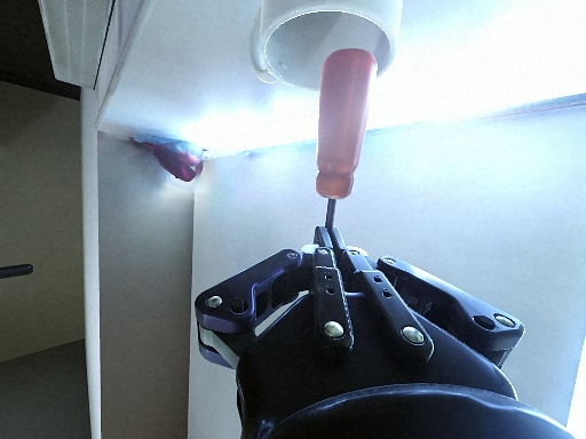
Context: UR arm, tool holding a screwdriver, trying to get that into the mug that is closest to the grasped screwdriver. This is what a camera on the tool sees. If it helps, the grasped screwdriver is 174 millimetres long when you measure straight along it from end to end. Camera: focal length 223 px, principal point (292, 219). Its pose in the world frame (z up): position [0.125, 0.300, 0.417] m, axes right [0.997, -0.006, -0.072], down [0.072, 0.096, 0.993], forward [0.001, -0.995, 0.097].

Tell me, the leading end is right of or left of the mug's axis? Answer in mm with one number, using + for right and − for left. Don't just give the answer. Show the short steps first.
Leading end at (350, 58), mug at (325, 61)
Gap along the axis ≈ 7.8 mm
Pushed straight in, it lands at (351, 45)
Its miss has a component of 24.4 px right
Scale that way ≈ 1.55 px/mm
Offset = 24.4 / 1.55 = 15.7 mm
So: 15.7
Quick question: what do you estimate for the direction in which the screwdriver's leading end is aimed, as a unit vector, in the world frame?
[0.01, 0.16, -0.99]
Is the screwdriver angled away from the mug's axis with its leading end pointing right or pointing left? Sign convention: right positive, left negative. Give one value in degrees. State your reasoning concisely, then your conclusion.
Leading end at (350, 58)
50 mm back along its center line: (339, 144)
If it were straight, that would be at (342, 142)
The difference has a component of 2.3 px left
At about 1.55 px/mm, that's 2.3 / 1.55 = 1.5 mm
Its back end leans asin(1.5 / 50) = 2° that way, so its leading end points right
So: 2
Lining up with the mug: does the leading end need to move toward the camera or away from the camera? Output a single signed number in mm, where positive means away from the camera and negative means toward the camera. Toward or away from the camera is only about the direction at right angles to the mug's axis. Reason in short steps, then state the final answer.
Leading end at (350, 58), mug at (325, 61)
Gap along the axis ≈ 7.8 mm
Pushed straight in, it lands at (351, 45)
Its miss has a component of 16.1 px toward the camera
Scale that way ≈ 0.99 px/mm
Offset = 16.1 / 0.99 = 16.3 mm
So: 16.3
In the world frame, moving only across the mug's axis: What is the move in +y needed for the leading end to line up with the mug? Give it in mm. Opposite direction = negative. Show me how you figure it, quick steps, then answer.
Move right ≈ -15.7 mm, along [0.99, 0.14, 0.00]
Move away from the camera ≈ 16.2 mm, along [0.14, -0.99, 0.00]
y: -15.7 × 0.14 + 16.2 × -0.99 = -18.2 mm
So: -18.2
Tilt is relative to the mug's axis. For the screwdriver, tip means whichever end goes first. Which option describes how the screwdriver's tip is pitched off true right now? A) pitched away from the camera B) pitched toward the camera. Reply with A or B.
B
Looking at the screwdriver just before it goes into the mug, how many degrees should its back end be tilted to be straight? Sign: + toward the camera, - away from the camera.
+9°
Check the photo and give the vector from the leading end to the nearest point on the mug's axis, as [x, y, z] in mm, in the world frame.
[-13.4, -18.2, 0.0]
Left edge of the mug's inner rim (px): (266, 62)
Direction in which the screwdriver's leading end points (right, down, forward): [0.08, -0.96, -0.25]
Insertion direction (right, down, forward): [0.07, -0.99, -0.10]
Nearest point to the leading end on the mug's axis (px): (324, 73)
